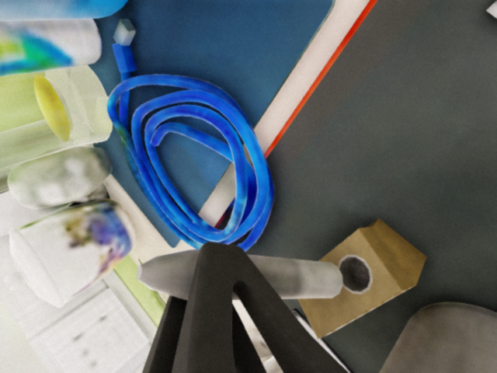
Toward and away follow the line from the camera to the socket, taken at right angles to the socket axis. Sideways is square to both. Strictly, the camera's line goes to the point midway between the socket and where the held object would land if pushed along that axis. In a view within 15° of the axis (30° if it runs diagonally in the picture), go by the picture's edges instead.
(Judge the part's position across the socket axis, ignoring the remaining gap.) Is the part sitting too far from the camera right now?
Yes
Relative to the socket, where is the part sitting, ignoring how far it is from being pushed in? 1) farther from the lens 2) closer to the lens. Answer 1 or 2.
1
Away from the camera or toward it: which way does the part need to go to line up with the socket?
toward
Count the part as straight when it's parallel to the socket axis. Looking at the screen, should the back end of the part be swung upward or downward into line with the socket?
downward
